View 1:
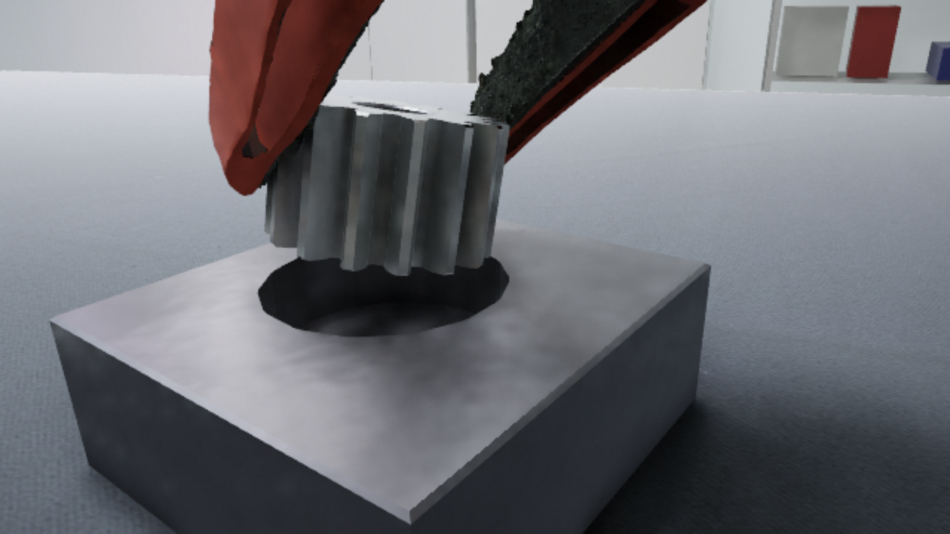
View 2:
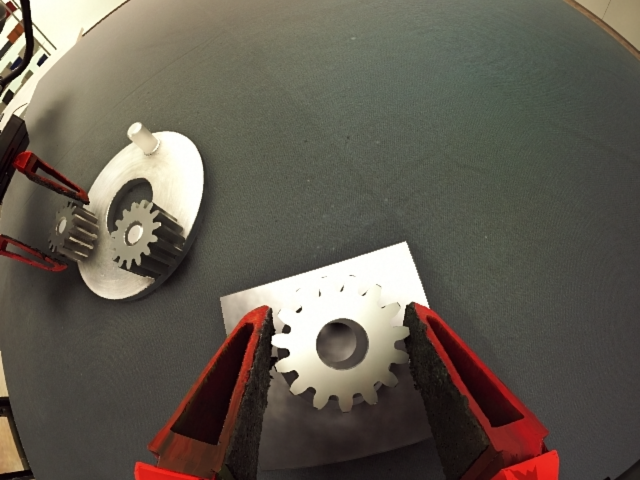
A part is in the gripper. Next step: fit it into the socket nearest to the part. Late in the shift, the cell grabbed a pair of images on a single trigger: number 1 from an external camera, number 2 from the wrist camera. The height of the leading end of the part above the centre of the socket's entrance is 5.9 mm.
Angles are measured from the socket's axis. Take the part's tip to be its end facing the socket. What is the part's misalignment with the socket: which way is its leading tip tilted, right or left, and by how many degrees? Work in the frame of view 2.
Left, 11 degrees
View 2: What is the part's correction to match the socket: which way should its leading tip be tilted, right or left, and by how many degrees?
Right, 11 degrees
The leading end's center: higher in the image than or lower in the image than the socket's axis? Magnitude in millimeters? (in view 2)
5 mm higher
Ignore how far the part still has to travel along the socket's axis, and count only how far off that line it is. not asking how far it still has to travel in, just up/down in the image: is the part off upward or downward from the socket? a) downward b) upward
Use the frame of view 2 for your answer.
b
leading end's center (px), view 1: [380, 241]
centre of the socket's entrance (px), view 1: [385, 279]
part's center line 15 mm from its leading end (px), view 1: [388, 163]
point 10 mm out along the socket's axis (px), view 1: [382, 229]
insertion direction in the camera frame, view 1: [0.02, 0.93, 0.37]
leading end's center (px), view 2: [336, 342]
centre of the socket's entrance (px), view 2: [333, 353]
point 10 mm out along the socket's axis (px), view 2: [329, 354]
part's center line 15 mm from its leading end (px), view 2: [339, 343]
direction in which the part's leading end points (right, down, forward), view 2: [-0.02, 0.31, 0.95]
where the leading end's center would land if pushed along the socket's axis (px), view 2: [338, 341]
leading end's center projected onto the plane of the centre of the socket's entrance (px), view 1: [382, 270]
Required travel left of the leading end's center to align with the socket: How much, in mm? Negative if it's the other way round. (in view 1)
-1
